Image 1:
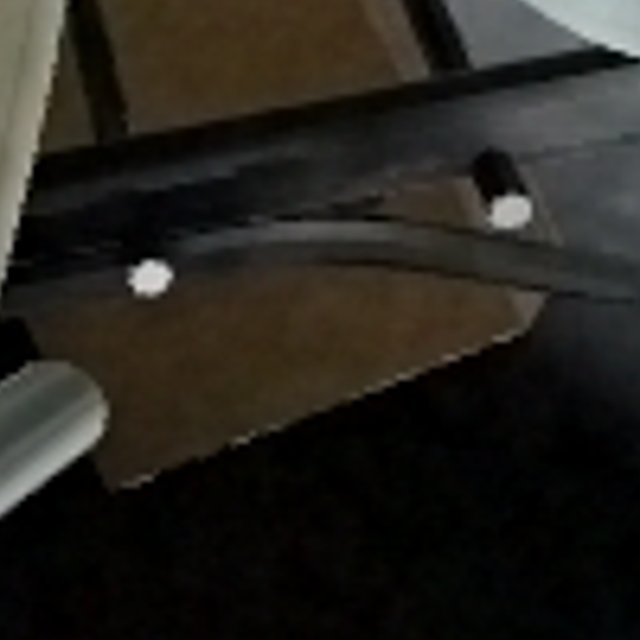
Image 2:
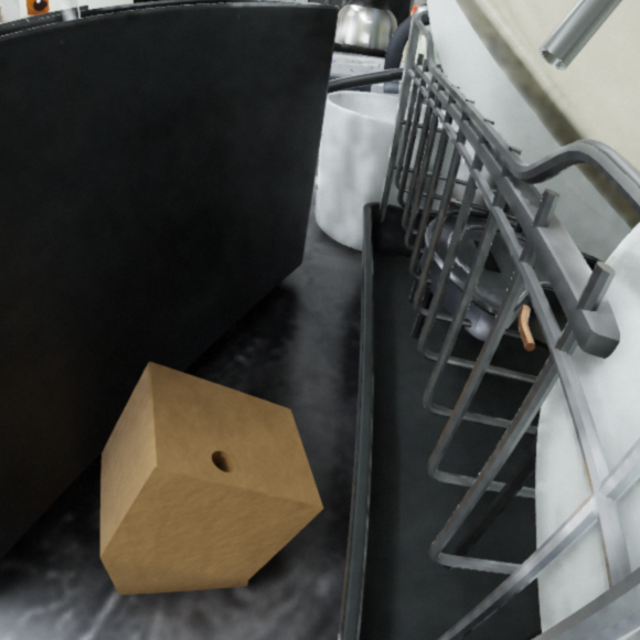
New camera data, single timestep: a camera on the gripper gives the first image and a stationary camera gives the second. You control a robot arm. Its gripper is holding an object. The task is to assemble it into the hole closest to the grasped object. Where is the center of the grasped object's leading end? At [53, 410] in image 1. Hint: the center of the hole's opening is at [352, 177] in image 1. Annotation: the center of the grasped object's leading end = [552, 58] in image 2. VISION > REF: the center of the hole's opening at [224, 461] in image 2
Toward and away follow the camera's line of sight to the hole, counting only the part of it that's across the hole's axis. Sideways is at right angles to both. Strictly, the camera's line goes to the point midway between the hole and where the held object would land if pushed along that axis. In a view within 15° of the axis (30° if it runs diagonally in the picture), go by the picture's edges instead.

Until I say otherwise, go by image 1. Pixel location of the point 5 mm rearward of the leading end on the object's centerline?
[32, 424]
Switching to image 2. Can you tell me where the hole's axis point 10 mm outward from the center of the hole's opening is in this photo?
[243, 436]
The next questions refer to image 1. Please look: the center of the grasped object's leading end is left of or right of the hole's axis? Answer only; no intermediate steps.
Left
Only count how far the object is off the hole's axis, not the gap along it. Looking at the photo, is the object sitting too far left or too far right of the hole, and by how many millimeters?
Too far left, 1.7 mm
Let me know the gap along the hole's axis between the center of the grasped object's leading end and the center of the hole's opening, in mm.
123.2 mm
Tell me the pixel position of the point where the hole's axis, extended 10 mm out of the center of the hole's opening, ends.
[337, 192]
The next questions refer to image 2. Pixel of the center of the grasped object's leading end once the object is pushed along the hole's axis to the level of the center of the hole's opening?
[232, 462]
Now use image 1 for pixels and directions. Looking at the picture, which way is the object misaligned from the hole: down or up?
Up
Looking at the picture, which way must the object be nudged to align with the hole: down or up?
Down
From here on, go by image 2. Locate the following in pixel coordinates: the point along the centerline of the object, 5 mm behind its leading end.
[564, 43]
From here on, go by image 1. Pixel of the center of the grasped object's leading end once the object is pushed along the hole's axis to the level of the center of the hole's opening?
[336, 154]
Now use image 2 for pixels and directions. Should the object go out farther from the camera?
No
